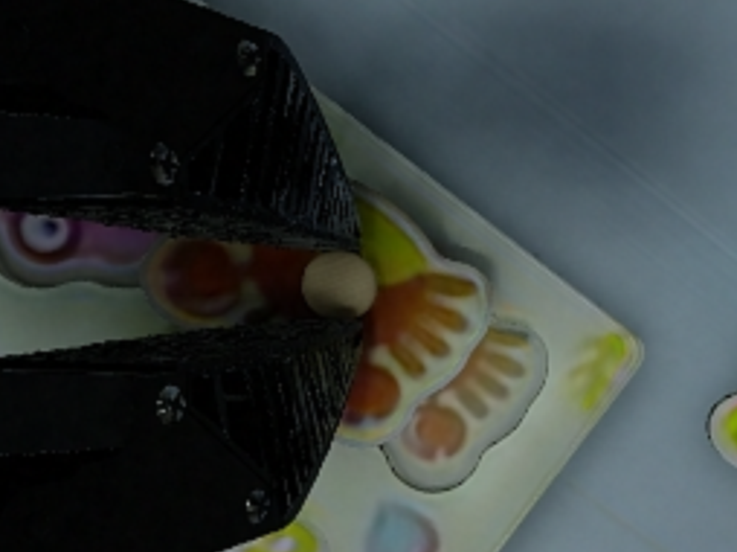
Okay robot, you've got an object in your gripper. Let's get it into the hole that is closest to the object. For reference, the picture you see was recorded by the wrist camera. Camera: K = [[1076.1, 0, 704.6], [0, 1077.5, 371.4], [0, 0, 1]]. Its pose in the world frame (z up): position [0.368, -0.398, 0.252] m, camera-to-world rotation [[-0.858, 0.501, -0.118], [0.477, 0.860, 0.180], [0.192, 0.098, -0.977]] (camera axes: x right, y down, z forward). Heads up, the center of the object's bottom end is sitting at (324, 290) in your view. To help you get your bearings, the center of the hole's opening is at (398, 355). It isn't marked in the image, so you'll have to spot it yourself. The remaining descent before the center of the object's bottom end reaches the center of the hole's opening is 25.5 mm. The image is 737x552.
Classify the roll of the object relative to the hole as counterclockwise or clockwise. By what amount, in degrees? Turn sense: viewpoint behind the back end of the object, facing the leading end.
Clockwise, 1°
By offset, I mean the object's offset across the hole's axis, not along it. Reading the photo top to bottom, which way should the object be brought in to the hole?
Toward the bottom
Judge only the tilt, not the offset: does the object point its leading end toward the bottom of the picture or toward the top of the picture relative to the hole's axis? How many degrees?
0°
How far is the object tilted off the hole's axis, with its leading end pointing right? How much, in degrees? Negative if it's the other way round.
-11
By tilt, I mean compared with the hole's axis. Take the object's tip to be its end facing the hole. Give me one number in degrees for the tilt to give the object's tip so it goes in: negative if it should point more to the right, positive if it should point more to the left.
-11°
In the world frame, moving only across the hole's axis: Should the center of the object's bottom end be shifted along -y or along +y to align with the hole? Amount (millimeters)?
+y, 19 mm
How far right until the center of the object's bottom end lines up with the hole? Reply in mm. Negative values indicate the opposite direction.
11
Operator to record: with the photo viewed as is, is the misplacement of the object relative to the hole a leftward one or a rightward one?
Leftward
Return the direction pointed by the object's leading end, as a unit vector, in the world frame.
[0.16, -0.09, -0.98]
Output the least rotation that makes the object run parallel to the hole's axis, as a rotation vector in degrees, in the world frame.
[5, 9, 0]
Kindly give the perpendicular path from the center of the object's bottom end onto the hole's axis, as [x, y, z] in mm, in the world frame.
[-2.6, 18.6, 0.0]
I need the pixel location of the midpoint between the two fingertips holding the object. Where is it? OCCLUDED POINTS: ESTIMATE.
(338, 285)
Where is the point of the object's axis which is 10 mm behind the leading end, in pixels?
(327, 291)
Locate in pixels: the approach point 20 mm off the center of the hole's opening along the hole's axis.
(390, 363)
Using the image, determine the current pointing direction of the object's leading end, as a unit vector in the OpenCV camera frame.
[-0.37, -0.09, 0.93]
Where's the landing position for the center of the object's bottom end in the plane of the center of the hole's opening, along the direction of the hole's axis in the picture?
(342, 287)
